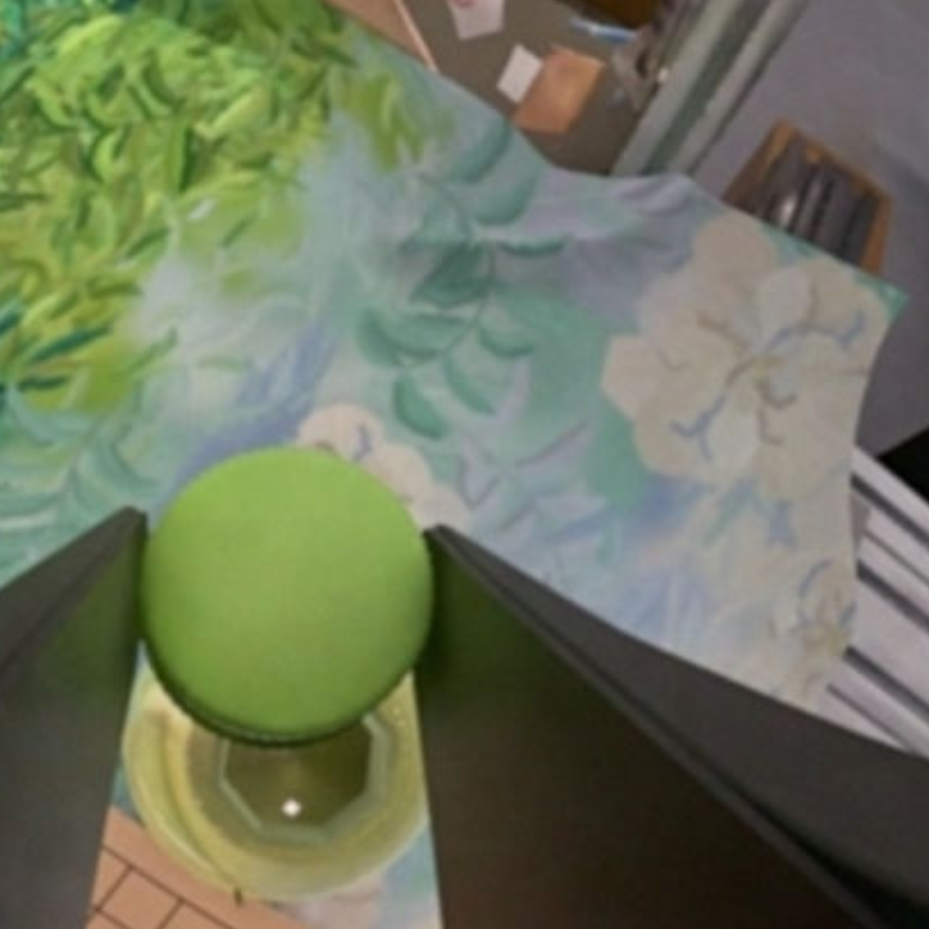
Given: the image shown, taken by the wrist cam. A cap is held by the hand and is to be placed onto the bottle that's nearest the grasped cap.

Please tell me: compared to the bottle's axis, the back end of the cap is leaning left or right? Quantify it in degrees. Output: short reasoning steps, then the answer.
Leading end at (277, 612)
10 mm back along its center line: (282, 601)
If it were straight, that would be at (280, 602)
The difference has a component of 2.3 px right
At about 9.28 px/mm, that's 2.3 / 9.28 = 0.2 mm
Its back end leans asin(0.2 / 10) = 1° that way, so its leading end points left
Answer: 1 deg right
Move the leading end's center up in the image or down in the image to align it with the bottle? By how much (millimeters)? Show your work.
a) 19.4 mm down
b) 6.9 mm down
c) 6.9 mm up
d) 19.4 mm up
Leading end at (277, 612), bottle at (305, 762)
Gap along the axis ≈ 16.5 mm
Pushed straight on, it lands at (273, 625)
Its miss has a component of 137.4 px up in the image
Scale that way ≈ 7.1 px/mm
Offset = 137.4 / 7.1 = 19.4 mm
Answer: a
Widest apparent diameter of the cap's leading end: 272 px
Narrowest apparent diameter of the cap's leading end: 267 px
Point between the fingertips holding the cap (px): (273, 543)
